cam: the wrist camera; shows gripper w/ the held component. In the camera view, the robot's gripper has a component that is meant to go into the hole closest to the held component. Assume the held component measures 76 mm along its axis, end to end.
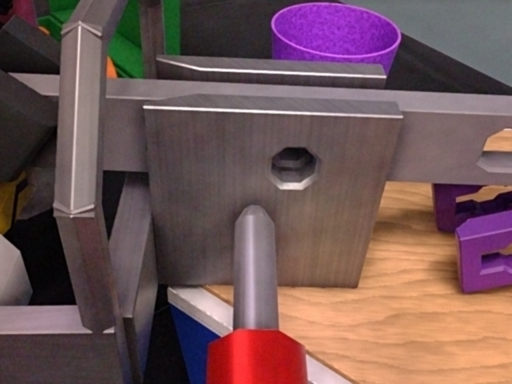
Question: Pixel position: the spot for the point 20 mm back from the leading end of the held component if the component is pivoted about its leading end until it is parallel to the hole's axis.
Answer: (255, 284)

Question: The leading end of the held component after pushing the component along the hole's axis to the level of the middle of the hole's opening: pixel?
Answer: (254, 202)

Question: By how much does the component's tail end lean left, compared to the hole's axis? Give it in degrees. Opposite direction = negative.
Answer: 0

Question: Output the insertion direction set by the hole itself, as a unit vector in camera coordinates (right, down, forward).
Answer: [-0.01, -0.65, 0.76]

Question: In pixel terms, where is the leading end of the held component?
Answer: (254, 211)

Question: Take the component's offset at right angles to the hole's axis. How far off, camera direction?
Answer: 8.7 mm too far from the camera.

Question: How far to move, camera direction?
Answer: 8.7 mm toward the camera.

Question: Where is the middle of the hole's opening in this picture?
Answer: (294, 168)

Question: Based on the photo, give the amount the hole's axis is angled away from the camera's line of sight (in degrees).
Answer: 38

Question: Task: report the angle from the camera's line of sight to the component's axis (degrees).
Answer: 47

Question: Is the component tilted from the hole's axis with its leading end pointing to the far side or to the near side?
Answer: Near side

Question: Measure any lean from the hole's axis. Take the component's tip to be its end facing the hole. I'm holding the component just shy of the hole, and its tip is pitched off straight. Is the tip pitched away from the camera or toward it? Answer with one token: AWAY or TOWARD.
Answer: TOWARD

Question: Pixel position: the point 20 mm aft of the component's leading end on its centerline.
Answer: (255, 288)
